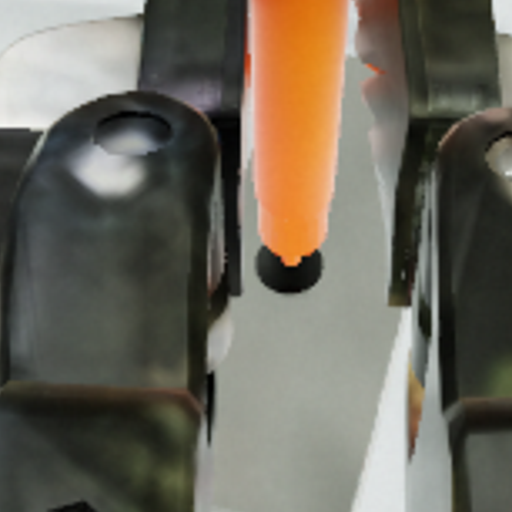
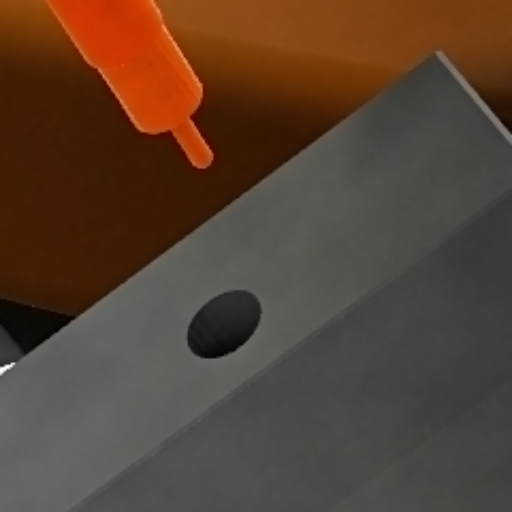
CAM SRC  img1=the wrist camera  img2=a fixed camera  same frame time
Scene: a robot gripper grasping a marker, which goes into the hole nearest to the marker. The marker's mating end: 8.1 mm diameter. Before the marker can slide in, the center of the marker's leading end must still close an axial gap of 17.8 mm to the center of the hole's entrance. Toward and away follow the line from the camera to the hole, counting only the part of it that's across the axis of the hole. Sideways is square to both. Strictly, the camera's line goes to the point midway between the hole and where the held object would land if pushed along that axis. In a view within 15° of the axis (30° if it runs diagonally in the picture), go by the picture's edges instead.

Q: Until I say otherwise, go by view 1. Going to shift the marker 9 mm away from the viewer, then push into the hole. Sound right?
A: Not yet. Swing the marker's tail end 4° away from the viewer, pivoting on its leading end. Then make that move, and push it straight in.
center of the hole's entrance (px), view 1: (289, 264)
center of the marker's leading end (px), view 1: (291, 260)
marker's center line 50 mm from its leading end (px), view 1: (299, 43)
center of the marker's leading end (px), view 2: (206, 164)
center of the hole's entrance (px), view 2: (223, 324)
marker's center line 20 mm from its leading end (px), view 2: (123, 36)
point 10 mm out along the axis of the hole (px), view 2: (180, 270)
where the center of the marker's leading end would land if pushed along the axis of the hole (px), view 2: (283, 264)
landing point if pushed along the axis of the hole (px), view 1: (288, 325)
